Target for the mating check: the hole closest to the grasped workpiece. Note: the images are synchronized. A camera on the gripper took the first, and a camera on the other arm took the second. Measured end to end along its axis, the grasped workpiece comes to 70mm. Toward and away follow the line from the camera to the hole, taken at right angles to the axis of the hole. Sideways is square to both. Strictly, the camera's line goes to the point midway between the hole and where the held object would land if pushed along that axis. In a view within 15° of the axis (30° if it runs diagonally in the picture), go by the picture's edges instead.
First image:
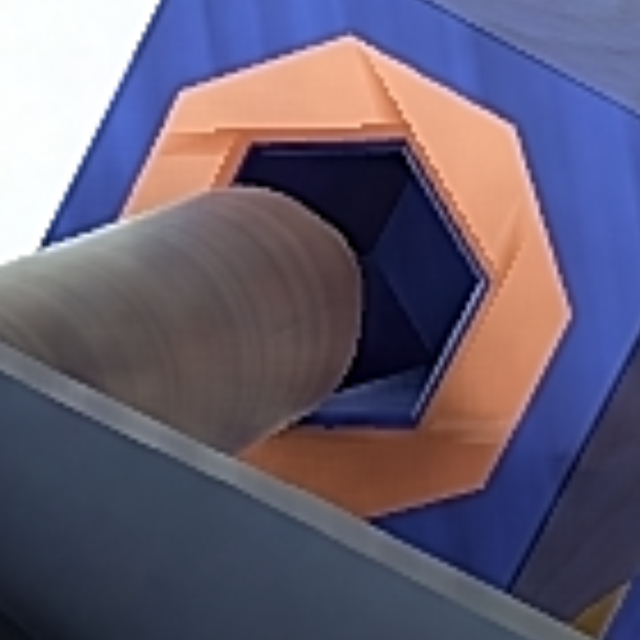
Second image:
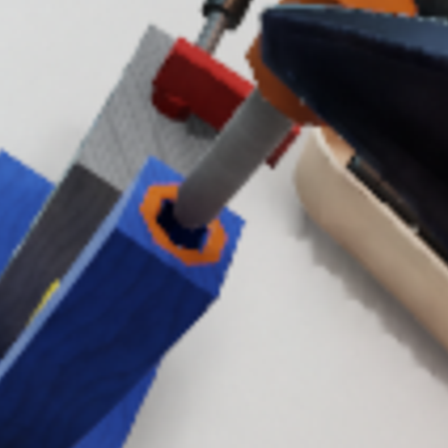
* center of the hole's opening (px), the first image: [328, 283]
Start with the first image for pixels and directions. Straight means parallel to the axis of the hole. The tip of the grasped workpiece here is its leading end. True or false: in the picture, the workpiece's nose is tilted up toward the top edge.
True
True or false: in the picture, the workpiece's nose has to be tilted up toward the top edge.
False
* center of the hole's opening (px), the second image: [184, 223]
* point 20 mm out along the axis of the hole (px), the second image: [231, 161]
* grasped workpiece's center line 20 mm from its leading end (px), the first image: [86, 379]
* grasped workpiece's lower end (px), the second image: [186, 215]
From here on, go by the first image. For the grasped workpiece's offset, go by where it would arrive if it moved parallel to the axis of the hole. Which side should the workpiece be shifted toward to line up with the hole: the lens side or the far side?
the lens side
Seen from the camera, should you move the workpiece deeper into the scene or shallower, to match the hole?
Shallower
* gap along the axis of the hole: 2.3 mm
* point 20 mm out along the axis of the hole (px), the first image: [151, 317]
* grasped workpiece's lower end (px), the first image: [292, 285]
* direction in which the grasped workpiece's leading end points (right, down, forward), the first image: [0.42, -0.03, 0.91]
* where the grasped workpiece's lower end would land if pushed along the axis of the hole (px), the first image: [310, 282]
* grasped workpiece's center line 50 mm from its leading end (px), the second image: [309, 60]
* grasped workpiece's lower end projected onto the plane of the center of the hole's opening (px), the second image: [180, 222]
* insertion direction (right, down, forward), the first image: [0.38, 0.08, 0.92]
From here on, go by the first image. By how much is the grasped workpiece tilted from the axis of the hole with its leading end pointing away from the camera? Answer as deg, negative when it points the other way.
-4
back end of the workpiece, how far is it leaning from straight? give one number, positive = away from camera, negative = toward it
+4°
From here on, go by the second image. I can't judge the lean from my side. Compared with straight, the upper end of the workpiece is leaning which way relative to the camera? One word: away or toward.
toward
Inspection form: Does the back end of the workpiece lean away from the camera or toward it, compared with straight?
The back end leans 6° toward the camera.
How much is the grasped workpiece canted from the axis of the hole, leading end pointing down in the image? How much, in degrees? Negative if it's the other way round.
-2
